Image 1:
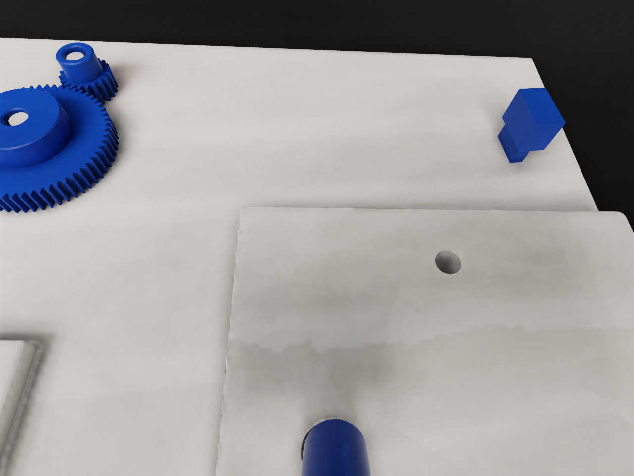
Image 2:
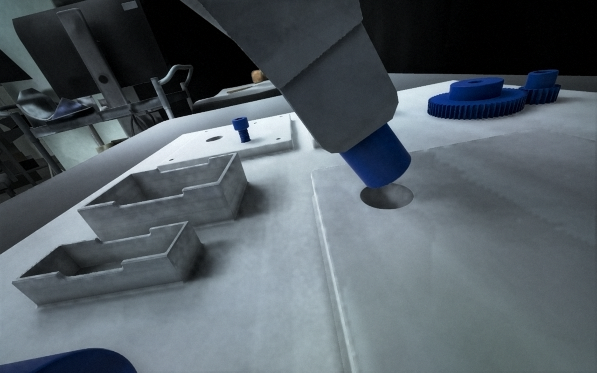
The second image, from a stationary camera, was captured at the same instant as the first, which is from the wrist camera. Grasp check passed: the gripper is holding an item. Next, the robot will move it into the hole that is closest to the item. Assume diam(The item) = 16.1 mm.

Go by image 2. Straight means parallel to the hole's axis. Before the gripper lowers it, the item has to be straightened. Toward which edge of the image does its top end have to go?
Right
